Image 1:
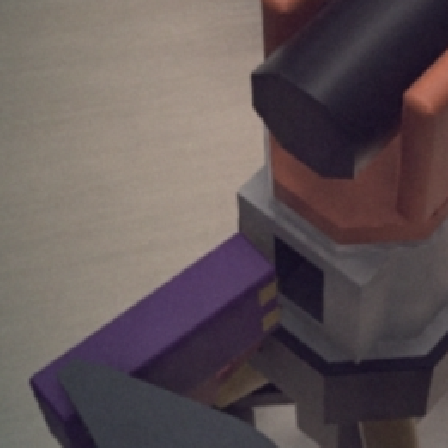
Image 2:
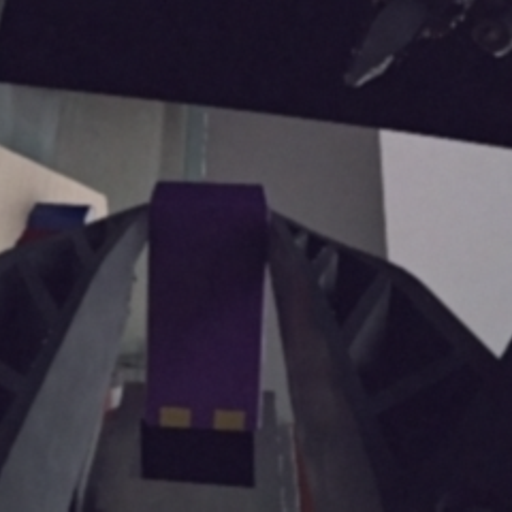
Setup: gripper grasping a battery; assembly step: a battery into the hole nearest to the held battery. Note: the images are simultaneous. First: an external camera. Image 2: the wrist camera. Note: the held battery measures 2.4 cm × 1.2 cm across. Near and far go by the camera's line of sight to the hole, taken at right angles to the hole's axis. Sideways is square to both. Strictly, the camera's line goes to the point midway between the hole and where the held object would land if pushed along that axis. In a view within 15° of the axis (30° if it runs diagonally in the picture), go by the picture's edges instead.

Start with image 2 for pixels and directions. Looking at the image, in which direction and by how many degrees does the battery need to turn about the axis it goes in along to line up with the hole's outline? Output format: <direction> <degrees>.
clockwise 2
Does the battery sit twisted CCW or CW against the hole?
It sits twisted 2° CCW.
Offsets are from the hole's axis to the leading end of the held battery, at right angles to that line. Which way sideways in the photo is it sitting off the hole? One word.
right
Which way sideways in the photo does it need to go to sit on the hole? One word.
left
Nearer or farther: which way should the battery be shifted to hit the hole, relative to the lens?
Nearer
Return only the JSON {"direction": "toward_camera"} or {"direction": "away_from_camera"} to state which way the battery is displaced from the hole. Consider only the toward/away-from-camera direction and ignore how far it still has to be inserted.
{"direction": "away_from_camera"}
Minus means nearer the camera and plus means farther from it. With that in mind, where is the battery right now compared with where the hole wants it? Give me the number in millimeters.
+5 mm
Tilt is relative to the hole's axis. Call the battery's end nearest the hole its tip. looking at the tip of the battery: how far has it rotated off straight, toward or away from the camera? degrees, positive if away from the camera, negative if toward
-9°
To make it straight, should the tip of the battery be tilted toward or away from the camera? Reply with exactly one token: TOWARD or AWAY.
AWAY
